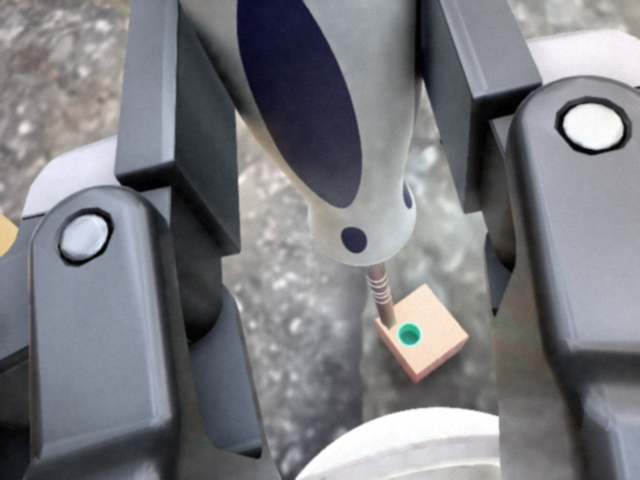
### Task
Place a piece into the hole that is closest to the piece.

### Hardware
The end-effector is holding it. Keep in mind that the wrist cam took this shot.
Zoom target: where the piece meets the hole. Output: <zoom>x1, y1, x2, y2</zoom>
<zoom>350, 270, 450, 370</zoom>
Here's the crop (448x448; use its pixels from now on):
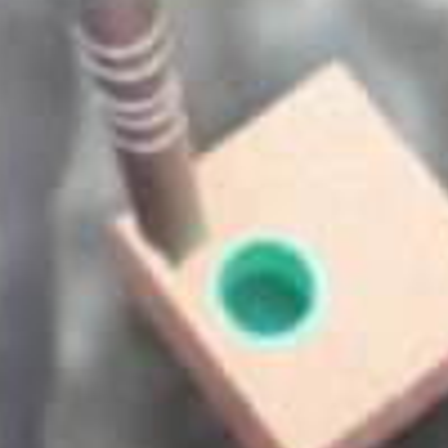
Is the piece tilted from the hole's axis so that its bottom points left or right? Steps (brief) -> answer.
Bottom at (180, 258)
50 mm back along its center line: (137, 88)
If it were straight, that would be at (165, 133)
The difference has a component of 25.3 px left
At about 13.05 px/mm, that's 25.3 / 13.05 = 1.9 mm
Its back end leans asin(1.9 / 50) = 2° that way, so its bottom points right
Final answer: Right
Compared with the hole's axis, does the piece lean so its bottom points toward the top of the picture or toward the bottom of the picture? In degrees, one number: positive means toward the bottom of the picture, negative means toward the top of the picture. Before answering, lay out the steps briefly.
Bottom at (180, 258)
50 mm back along its center line: (137, 88)
If it were straight, that would be at (165, 133)
The difference has a component of 46.4 px toward the top of the picture
At about 12.63 px/mm, that's 46.4 / 12.63 = 3.7 mm
Its back end leans asin(3.7 / 50) = 4° that way, so its bottom points toward the bottom of the picture
Final answer: 4
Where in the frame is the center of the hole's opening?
(266, 288)
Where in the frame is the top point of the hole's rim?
(263, 239)
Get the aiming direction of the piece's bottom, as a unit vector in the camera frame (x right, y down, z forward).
[0.18, 0.41, 0.89]
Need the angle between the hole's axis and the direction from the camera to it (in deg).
10
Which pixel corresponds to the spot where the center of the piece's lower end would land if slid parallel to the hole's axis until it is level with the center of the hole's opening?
(185, 292)
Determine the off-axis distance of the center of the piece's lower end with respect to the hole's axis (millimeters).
8.3
